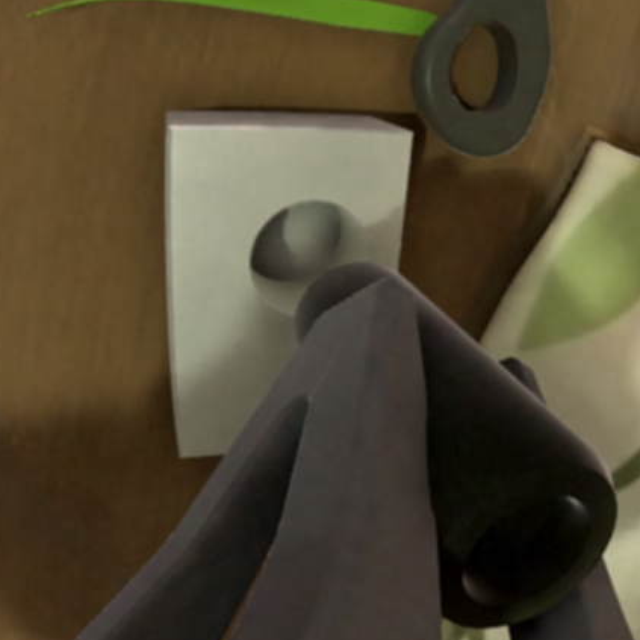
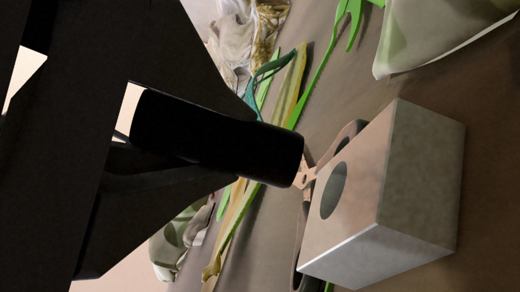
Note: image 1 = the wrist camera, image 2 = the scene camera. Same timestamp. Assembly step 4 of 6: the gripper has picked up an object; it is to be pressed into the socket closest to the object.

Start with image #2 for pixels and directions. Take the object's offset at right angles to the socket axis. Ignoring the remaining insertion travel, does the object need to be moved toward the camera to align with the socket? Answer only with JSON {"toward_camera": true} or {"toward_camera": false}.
{"toward_camera": false}

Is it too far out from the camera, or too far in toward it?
Too far in toward the camera, 2.3 mm.

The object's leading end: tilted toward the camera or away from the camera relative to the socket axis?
Toward

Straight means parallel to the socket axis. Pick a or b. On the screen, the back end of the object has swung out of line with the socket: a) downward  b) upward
a

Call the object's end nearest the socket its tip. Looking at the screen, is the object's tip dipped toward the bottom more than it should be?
No
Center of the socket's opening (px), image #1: [311, 260]
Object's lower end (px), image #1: [353, 320]
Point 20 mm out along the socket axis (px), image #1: [344, 306]
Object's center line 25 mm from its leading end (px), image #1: [409, 395]
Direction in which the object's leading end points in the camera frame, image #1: [-0.30, -0.34, 0.89]
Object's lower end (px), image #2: [295, 162]
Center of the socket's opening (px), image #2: [332, 190]
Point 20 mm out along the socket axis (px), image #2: [279, 170]
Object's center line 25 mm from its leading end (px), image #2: [223, 141]
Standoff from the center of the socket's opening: 16.3 mm
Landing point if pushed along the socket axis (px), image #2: [339, 178]
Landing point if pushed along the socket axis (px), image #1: [326, 282]

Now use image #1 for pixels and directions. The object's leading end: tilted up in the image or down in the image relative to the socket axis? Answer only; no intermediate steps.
Down

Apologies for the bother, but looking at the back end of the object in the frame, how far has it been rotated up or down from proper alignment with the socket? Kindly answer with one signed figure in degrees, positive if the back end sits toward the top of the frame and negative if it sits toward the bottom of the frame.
+4°
